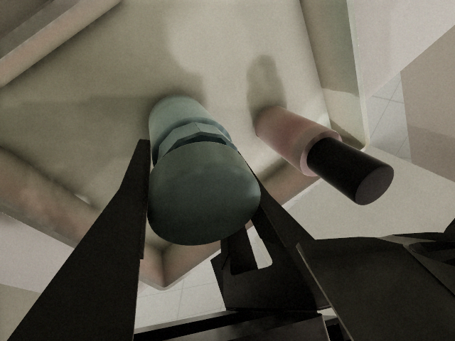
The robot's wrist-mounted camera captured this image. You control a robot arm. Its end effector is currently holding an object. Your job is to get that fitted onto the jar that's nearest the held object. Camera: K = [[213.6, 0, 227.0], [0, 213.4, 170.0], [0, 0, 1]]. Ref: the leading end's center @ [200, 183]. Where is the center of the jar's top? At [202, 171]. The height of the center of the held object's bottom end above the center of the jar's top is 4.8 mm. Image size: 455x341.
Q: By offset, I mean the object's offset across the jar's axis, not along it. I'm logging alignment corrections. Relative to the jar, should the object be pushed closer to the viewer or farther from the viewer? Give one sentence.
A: It should be pushed closer to the viewer.
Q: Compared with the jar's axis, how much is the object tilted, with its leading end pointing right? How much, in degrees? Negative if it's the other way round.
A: +4.9
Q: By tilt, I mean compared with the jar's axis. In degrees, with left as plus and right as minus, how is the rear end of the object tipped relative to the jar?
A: +4.9°
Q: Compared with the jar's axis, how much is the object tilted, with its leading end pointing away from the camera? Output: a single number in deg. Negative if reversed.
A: -6.9
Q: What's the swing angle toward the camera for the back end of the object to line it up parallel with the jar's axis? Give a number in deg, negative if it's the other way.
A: +6.9
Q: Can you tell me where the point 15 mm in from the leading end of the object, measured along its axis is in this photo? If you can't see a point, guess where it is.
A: [207, 210]
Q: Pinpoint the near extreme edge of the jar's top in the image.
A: [186, 135]
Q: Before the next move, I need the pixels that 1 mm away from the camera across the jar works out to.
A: 1.9
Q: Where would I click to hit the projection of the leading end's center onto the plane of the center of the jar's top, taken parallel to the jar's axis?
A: [197, 178]
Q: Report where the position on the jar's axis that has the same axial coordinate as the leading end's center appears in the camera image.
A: [205, 177]
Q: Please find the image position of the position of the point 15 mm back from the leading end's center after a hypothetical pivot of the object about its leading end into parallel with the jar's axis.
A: [209, 205]
